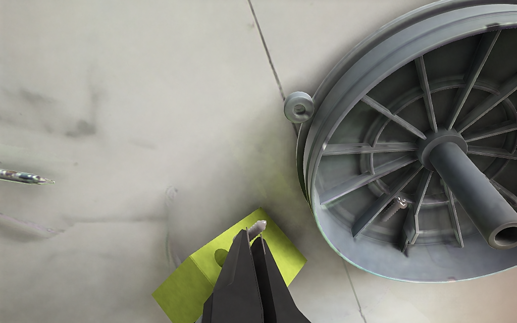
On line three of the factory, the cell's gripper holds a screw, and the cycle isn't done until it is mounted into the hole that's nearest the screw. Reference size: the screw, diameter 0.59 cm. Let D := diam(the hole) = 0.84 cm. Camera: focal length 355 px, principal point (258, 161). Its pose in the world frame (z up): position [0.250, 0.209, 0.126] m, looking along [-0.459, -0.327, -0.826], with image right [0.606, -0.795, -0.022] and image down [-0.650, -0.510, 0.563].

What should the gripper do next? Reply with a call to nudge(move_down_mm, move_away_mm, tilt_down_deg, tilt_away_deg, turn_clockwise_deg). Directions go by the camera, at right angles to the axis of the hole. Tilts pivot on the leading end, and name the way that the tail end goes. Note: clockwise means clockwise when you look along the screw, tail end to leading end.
nudge(0.1, 5.6, -1, 4, 0)
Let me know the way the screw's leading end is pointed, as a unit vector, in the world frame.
[-1.00, -0.02, -0.07]
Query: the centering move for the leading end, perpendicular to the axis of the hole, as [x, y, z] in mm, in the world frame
[0.0, -2.9, -4.7]
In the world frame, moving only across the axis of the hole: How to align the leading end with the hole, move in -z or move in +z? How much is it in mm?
-z, 4.7 mm
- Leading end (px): (238, 245)
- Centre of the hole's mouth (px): (224, 258)
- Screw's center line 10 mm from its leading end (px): (256, 229)
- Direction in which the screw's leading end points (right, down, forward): [-0.59, 0.61, 0.53]
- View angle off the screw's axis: 47°
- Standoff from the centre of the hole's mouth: 13.6 mm
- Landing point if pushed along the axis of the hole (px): (215, 266)
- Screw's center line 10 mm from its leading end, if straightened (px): (256, 227)
